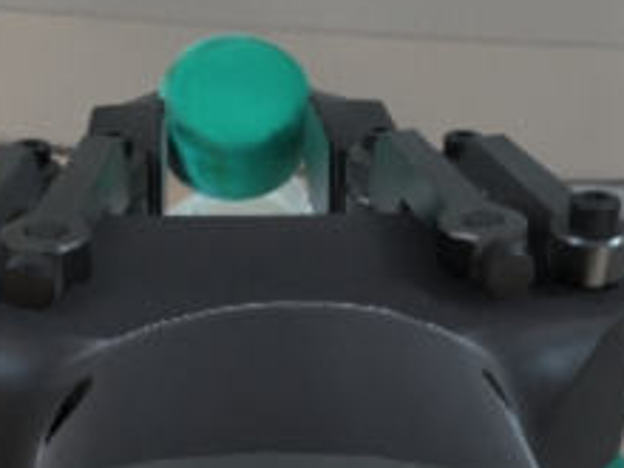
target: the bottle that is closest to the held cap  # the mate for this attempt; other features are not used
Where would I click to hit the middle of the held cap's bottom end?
(233, 139)
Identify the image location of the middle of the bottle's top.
(250, 199)
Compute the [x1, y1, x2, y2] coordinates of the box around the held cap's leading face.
[159, 80, 306, 202]
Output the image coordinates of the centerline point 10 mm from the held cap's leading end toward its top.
(234, 112)
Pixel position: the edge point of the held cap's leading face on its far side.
(237, 80)
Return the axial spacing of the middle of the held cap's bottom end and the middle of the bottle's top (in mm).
19 mm
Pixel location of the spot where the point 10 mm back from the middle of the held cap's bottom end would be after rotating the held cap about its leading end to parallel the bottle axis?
(235, 112)
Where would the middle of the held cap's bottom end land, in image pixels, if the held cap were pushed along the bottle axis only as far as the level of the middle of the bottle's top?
(230, 186)
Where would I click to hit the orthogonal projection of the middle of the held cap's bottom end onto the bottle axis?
(254, 152)
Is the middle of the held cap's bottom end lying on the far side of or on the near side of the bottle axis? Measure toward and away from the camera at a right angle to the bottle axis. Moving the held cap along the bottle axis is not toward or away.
far side
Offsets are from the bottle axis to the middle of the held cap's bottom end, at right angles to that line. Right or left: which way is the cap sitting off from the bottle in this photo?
left
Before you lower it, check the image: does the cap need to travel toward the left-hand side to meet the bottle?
No
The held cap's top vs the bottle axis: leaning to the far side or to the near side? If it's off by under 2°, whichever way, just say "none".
none
